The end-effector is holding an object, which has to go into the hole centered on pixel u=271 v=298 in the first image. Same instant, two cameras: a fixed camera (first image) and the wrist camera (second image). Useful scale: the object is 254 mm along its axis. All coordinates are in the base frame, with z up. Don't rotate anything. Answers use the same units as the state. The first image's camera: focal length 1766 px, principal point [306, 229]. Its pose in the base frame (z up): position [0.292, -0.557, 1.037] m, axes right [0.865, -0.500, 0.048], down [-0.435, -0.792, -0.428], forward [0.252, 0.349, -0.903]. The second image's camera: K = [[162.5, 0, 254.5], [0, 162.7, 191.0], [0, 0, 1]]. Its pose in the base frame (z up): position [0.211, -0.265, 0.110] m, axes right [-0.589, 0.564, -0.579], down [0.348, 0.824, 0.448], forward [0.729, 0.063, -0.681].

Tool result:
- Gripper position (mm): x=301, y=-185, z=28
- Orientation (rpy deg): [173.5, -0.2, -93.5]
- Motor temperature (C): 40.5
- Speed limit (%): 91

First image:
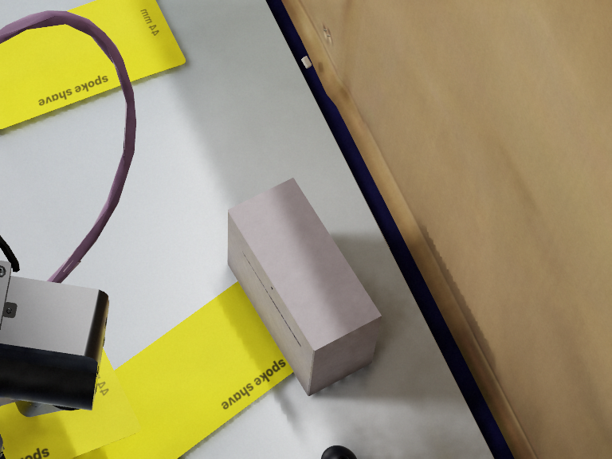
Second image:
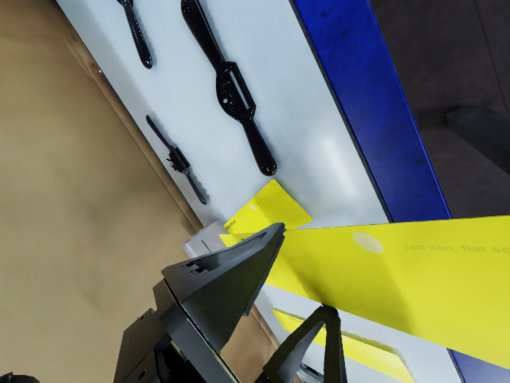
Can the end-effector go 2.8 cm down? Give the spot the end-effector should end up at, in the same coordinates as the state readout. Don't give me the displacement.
x=301, y=-185, z=0
